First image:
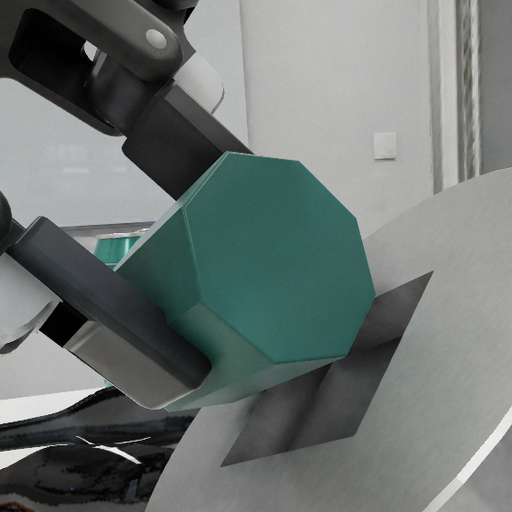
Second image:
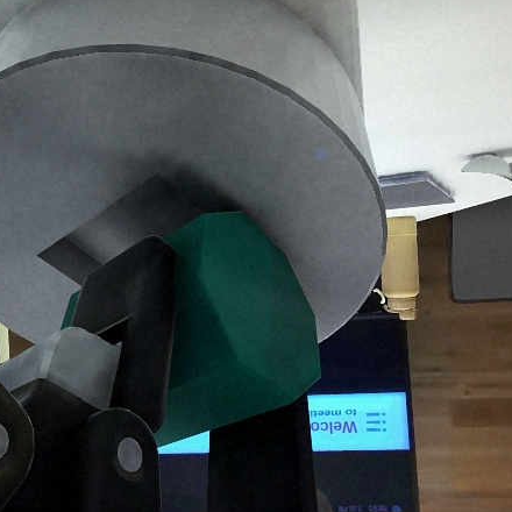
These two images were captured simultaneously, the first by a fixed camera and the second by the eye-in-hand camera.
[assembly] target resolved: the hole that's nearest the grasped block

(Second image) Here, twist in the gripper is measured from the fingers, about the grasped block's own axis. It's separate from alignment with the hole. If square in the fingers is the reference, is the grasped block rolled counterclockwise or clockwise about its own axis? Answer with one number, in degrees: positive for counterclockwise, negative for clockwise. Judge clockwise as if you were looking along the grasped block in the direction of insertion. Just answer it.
+1

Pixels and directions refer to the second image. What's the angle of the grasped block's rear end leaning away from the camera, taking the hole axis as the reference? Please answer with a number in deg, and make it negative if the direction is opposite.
-2

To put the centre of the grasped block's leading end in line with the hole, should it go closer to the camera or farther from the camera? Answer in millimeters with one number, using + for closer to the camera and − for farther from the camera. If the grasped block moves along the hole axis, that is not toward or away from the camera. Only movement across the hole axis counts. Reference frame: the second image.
-2.7

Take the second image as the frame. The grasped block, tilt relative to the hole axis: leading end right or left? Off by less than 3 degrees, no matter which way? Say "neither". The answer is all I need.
neither
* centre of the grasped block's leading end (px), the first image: (298, 353)
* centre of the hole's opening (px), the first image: (322, 372)
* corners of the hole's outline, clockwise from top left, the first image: (301, 331), (434, 269), (354, 435), (219, 467)
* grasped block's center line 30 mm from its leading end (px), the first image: (187, 255)
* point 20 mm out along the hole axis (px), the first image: (247, 302)
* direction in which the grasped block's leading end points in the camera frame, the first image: [0.71, 0.62, 0.32]
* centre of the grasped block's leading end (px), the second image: (195, 270)
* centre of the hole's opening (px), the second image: (151, 263)
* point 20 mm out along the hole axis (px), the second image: (140, 331)
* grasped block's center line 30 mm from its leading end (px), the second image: (183, 378)
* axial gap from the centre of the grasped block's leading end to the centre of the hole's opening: 2.5 mm
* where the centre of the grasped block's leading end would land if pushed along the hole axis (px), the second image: (196, 262)
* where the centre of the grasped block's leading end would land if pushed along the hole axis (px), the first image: (307, 361)
